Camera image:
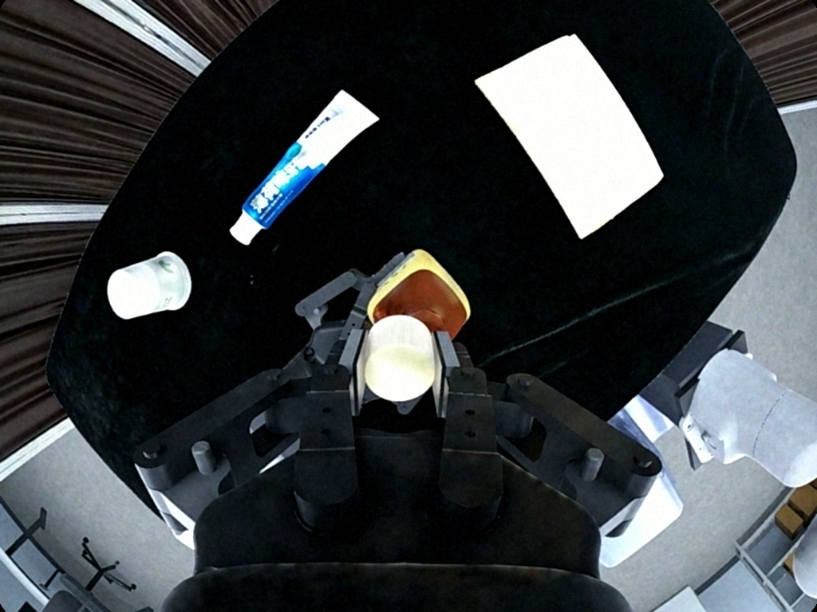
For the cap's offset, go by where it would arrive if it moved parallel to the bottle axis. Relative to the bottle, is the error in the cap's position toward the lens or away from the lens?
Toward the lens
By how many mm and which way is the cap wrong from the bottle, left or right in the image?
12 mm left
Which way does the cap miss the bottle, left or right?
left
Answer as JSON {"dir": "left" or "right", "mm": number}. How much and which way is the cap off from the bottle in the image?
{"dir": "left", "mm": 12}
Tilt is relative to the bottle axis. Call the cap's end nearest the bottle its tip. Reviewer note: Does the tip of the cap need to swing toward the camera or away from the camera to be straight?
The tip needs to swing 13.0° away from the camera.
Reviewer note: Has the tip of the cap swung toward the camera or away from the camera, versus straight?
The tip has swung 13.0° toward the camera.
